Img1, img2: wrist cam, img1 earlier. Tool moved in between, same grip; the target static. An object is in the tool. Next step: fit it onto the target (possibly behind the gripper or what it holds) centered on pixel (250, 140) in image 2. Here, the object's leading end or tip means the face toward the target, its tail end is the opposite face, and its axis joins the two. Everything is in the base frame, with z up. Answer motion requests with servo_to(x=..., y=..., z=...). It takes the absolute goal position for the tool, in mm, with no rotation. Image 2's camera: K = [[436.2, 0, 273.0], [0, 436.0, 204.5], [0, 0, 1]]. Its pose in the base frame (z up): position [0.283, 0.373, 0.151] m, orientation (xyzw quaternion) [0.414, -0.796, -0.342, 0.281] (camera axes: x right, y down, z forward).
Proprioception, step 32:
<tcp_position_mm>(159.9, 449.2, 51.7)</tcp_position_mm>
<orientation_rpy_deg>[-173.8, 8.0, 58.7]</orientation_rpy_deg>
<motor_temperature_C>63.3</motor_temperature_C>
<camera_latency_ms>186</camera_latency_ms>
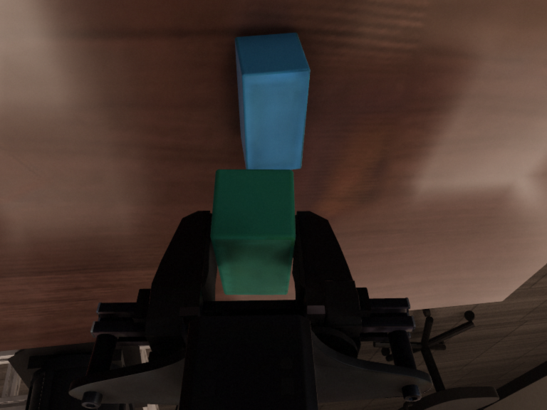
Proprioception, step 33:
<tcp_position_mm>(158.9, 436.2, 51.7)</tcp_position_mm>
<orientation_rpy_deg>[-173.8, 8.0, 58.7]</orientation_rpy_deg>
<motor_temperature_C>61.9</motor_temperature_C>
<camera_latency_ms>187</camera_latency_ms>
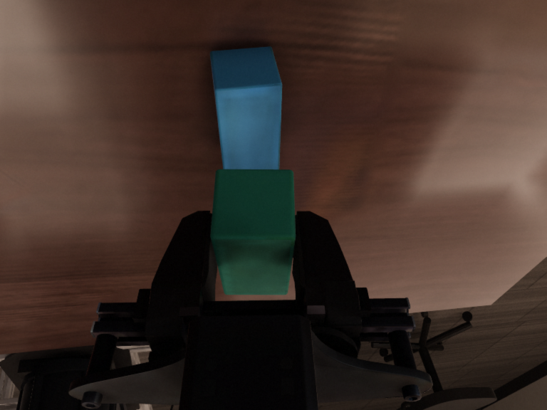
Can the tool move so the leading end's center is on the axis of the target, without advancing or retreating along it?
servo_to(x=163.6, y=430.3, z=51.7)
